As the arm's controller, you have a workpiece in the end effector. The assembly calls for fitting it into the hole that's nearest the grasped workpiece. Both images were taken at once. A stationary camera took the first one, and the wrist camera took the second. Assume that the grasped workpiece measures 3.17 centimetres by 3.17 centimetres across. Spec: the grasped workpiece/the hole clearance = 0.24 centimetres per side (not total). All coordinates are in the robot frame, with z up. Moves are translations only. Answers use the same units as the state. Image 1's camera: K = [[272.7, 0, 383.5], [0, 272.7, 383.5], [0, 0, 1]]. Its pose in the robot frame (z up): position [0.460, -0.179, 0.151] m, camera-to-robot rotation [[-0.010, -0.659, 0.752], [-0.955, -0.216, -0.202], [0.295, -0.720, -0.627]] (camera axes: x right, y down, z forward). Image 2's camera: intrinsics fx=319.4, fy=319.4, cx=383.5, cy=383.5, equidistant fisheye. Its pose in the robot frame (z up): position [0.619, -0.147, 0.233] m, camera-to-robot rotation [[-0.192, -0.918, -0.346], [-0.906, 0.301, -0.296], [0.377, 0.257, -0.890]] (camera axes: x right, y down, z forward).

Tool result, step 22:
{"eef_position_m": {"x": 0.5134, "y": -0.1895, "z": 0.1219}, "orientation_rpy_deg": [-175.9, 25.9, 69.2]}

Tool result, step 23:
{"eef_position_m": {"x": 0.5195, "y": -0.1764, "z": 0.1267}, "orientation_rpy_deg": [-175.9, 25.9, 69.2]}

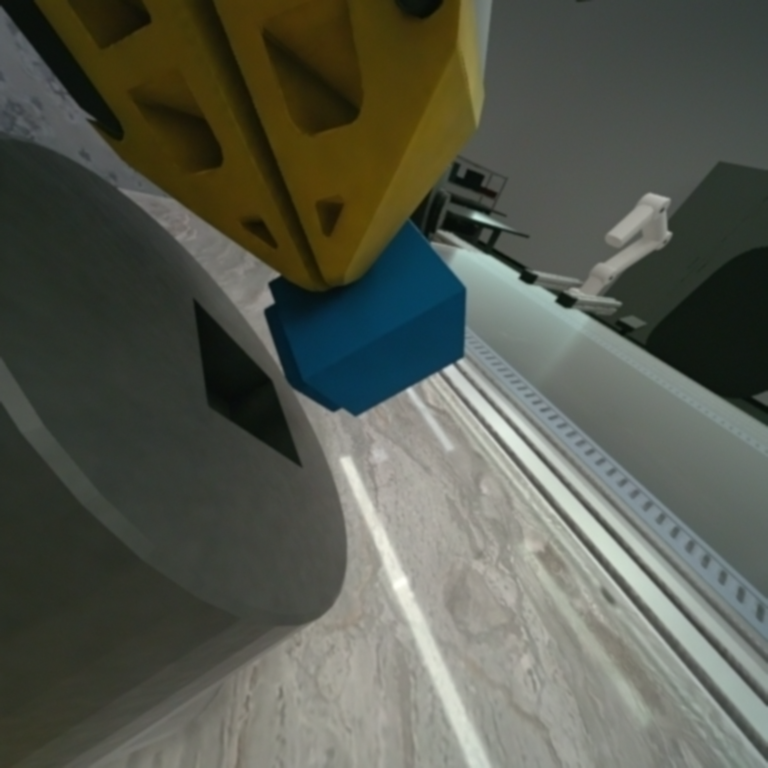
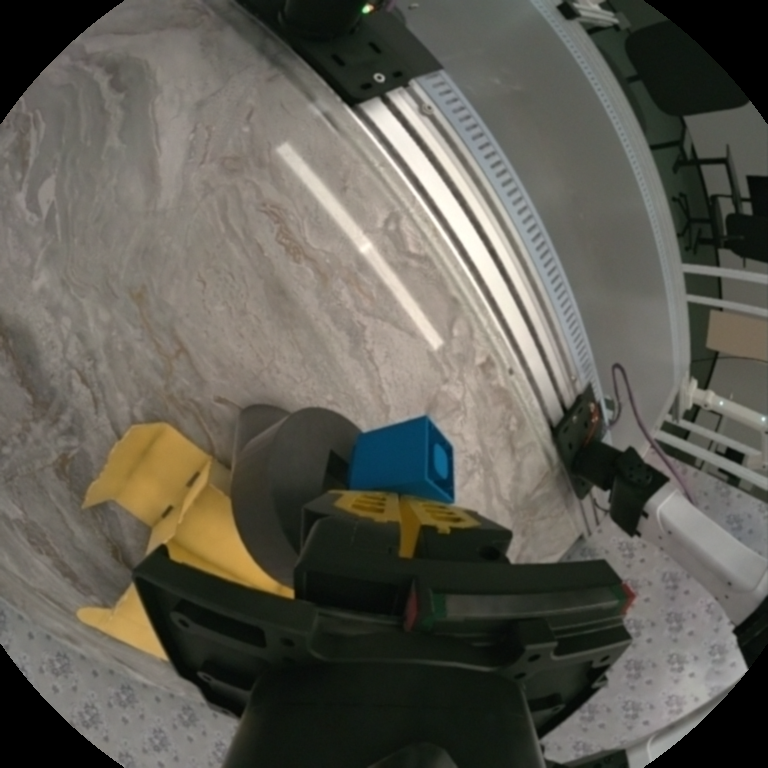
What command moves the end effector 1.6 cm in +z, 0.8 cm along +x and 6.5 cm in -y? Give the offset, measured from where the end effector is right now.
{"x": 0.0080, "y": -0.0650, "z": 0.0160}
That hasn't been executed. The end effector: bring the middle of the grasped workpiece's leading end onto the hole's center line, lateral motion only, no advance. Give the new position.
{"x": 0.5158, "y": -0.1761, "z": 0.1300}
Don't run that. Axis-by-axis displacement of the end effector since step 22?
{"x": 0.0061, "y": 0.0131, "z": 0.0048}
